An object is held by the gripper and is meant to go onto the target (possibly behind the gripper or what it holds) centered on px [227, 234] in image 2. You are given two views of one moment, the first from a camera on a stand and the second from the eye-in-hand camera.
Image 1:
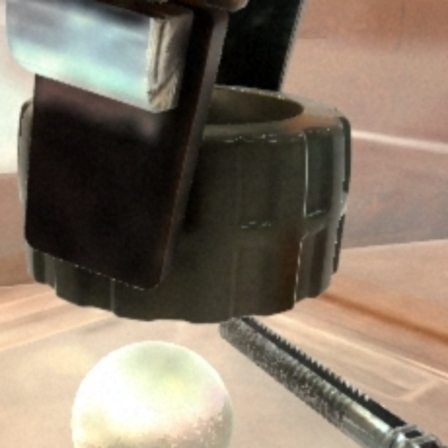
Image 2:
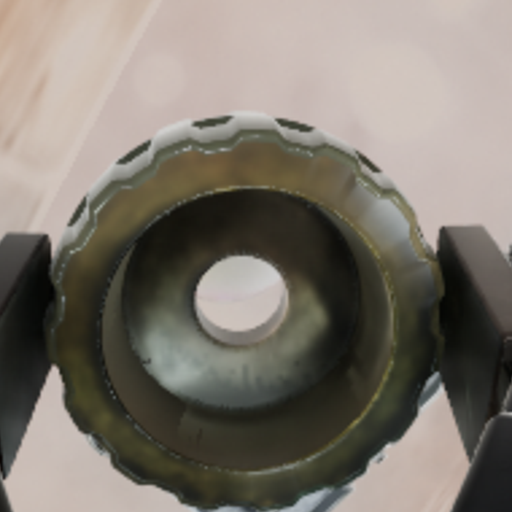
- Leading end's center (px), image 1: [182, 257]
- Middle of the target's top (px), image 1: [155, 353]
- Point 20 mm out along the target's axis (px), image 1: [157, 267]
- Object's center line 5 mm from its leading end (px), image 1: [183, 233]
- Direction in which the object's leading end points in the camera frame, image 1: [-0.04, 0.88, 0.47]
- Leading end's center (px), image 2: [238, 287]
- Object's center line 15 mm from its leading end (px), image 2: [243, 309]
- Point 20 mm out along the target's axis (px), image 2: [232, 256]
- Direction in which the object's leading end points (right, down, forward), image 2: [0.02, -0.04, 1.00]
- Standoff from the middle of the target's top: 22.8 mm
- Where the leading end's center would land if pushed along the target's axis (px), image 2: [232, 259]
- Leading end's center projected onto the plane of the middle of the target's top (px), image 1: [178, 355]

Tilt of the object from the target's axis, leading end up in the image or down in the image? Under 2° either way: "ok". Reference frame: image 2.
ok

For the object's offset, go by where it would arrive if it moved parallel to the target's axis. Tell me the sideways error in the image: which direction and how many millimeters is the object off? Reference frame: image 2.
Right, 1.0 mm

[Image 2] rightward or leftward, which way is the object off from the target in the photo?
rightward

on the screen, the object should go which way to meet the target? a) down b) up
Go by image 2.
b

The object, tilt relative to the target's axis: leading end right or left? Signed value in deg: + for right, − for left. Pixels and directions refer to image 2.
0
